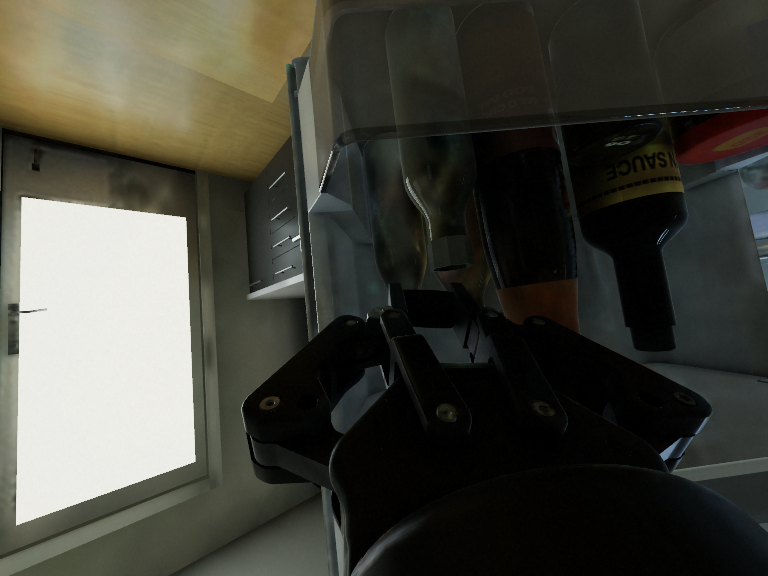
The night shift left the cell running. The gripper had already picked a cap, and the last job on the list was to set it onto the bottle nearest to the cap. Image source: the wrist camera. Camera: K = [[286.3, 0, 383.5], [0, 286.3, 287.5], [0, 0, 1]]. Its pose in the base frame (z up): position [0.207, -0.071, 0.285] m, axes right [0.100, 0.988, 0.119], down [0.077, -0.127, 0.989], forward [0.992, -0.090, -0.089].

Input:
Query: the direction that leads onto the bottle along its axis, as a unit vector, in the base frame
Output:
[0.00, 0.00, -1.00]

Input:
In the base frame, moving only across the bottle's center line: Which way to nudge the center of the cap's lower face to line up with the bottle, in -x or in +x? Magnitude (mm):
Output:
Unclear from this view: somewhere between 3.0 mm +x and 16.0 mm +x. A closer look or another angle would help.

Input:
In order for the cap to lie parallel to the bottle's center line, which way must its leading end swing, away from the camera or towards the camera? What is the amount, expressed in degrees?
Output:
1° away

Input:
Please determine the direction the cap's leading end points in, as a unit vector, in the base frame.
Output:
[-0.03, 0.17, -0.98]

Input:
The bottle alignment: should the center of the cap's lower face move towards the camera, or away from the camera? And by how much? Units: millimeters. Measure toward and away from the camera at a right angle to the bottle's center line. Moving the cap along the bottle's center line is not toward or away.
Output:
Can't tell exactly from this view: somewhere between 7.0 mm towards and 12.0 mm away. A closer look or another angle would help.

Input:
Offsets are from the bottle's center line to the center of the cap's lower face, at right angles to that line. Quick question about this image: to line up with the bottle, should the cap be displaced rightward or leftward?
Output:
It should be displaced rightward.

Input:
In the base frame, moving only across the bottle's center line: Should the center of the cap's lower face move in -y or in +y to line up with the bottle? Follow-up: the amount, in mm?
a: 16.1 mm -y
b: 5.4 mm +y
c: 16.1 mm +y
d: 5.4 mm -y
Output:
c

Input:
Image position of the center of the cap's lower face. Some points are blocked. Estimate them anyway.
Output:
(427, 290)

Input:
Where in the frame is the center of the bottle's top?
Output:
(451, 268)

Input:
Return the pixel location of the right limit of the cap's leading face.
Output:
(456, 292)

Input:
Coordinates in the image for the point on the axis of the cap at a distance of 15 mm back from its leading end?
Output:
(426, 317)

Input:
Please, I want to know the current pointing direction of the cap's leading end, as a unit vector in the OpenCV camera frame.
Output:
[0.05, -1.00, 0.04]

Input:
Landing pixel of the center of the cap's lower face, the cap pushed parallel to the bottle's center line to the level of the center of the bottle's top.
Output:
(425, 270)
